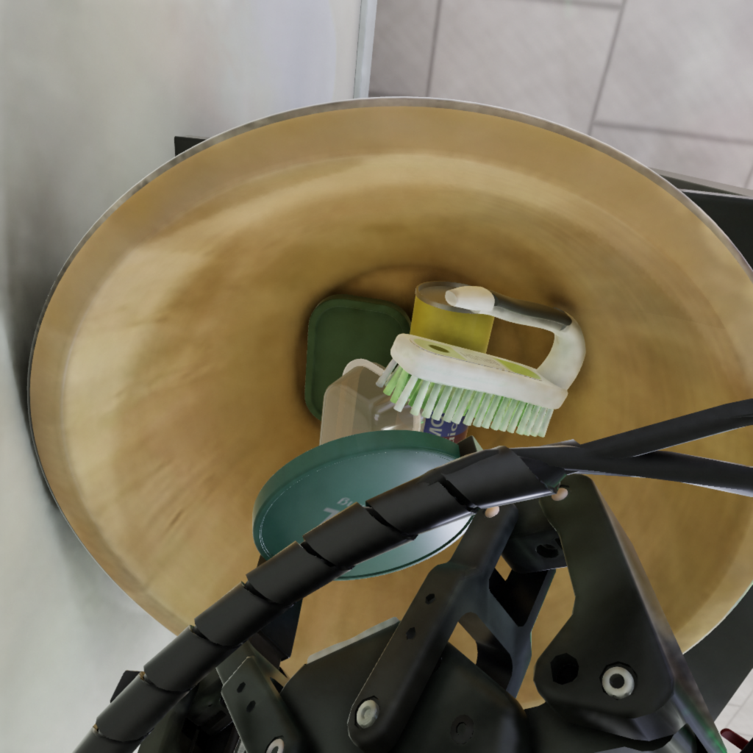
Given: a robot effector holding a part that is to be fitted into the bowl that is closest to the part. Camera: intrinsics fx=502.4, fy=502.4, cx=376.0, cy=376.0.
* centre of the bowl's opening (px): x=383, y=510
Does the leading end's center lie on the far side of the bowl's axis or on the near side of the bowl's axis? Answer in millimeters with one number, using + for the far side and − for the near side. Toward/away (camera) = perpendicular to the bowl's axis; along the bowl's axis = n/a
-18.6
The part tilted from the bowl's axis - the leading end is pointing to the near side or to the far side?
near side
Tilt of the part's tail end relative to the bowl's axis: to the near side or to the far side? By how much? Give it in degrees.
far side, 14°
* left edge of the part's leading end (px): x=252, y=519
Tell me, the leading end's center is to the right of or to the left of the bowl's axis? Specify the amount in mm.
left, 6.1 mm
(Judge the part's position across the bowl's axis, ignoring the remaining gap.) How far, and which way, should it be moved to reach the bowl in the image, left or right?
6.1 mm right
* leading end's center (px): x=369, y=506
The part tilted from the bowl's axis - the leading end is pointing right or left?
left
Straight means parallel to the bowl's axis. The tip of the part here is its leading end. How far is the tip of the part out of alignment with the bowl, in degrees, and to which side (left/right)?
20 degrees, left
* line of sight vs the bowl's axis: 42°
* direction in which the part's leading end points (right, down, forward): [-0.19, -0.67, 0.72]
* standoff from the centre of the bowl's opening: 19.8 mm
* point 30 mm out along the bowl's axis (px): x=375, y=564
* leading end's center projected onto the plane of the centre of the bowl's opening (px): x=375, y=474
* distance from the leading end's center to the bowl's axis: 19.6 mm
